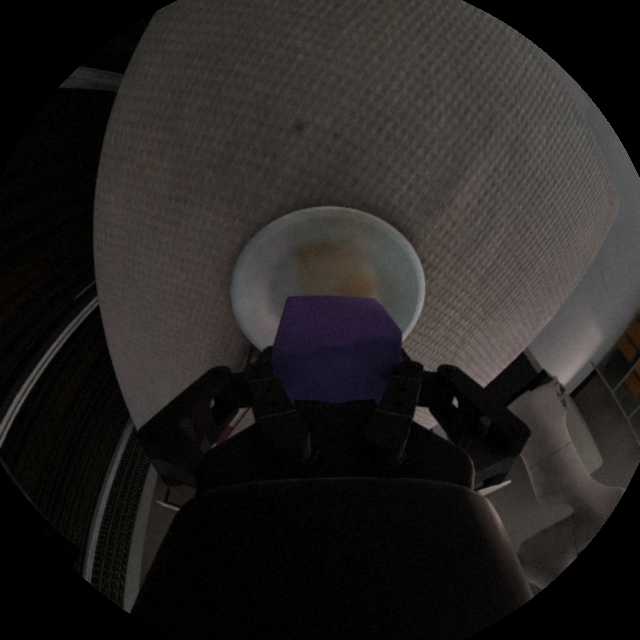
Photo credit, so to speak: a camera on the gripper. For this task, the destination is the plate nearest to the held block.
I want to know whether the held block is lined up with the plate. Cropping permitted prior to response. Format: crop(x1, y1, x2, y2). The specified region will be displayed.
crop(100, 90, 470, 460)
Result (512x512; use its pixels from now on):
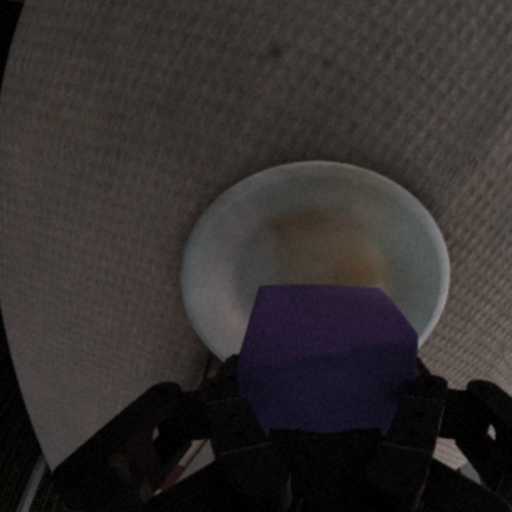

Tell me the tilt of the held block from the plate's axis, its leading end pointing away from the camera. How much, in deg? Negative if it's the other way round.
6

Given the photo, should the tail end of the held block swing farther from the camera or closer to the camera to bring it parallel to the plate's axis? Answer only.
Farther

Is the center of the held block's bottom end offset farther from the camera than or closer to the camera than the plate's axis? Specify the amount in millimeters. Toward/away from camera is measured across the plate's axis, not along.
Farther, 4.9 mm

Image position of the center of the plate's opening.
(312, 302)

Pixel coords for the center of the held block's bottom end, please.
(318, 339)

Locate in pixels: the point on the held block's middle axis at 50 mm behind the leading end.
(320, 403)

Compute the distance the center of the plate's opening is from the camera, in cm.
20.8 cm

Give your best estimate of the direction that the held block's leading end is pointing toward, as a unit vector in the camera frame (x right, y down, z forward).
[0.01, -0.52, 0.85]

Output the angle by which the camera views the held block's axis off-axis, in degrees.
35°

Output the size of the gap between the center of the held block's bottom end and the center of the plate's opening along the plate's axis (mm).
28.7 mm

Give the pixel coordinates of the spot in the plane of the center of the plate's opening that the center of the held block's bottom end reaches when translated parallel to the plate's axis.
(316, 309)

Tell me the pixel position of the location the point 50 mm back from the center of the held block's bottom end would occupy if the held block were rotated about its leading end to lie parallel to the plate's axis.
(322, 410)

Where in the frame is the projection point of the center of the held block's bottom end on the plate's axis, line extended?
(314, 332)
